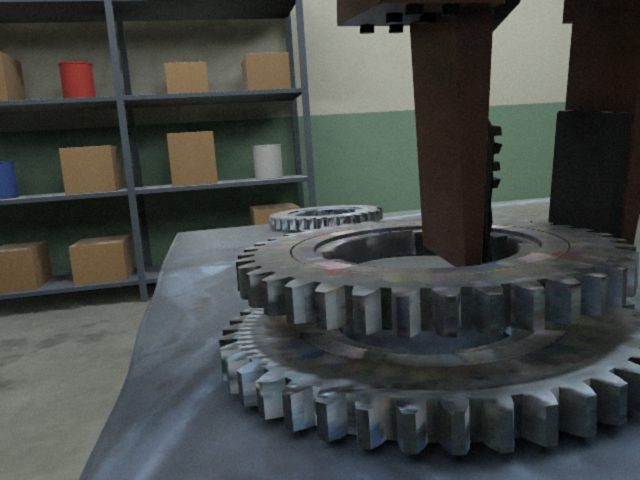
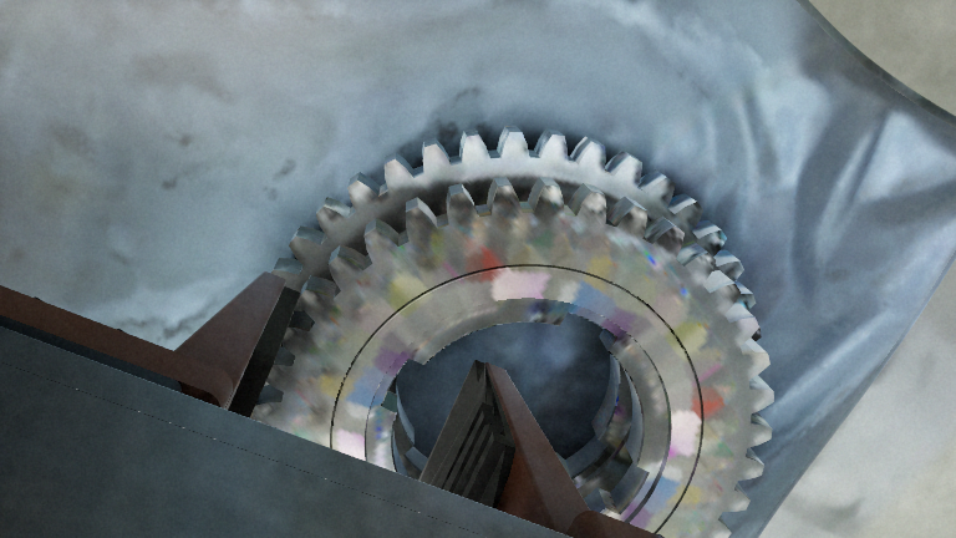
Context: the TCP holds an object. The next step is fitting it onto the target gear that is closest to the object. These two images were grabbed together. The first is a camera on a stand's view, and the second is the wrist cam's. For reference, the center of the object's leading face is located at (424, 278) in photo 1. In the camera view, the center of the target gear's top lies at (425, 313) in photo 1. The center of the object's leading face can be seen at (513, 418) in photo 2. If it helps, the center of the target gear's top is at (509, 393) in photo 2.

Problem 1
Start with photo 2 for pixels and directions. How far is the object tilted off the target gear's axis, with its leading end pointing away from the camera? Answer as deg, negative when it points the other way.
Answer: 1

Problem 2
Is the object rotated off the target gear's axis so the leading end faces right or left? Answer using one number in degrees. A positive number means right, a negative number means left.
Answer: 0

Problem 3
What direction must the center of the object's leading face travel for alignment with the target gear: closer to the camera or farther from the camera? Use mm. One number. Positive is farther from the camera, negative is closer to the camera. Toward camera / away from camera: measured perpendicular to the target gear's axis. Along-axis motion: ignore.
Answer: -0.2

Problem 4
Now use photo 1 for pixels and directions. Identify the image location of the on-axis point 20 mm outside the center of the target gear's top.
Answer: (422, 238)

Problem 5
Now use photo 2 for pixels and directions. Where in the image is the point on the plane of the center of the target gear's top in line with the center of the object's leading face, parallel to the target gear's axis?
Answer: (507, 395)

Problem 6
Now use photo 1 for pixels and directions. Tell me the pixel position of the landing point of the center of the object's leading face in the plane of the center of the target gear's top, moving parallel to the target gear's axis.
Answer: (425, 313)
